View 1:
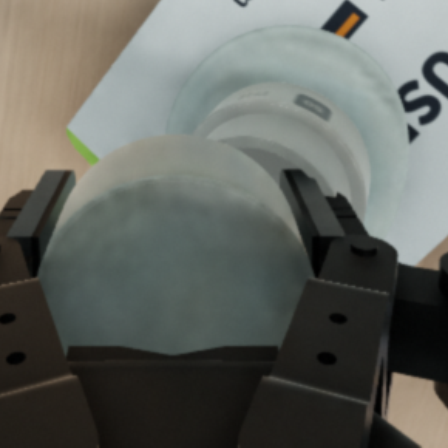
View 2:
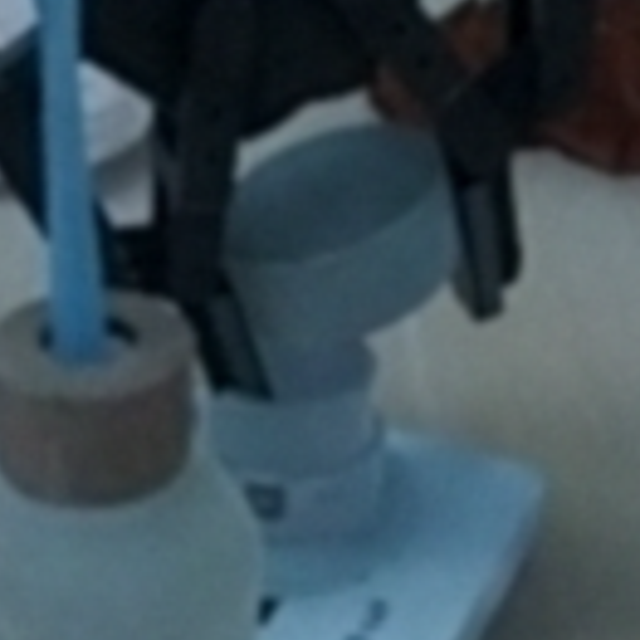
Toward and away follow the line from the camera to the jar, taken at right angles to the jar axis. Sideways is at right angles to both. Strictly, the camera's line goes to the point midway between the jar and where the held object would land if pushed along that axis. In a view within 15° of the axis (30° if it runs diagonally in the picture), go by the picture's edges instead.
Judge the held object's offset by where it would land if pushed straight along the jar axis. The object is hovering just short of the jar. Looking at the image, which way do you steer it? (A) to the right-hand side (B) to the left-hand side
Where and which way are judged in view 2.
B
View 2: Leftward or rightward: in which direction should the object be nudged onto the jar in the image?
Leftward
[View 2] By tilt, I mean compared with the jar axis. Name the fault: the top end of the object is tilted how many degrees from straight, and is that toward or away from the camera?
7 degrees toward the camera
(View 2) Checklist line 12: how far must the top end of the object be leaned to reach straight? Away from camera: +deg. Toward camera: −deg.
7°
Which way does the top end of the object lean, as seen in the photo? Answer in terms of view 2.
Left
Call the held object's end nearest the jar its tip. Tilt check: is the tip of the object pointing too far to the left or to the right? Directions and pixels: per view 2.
right
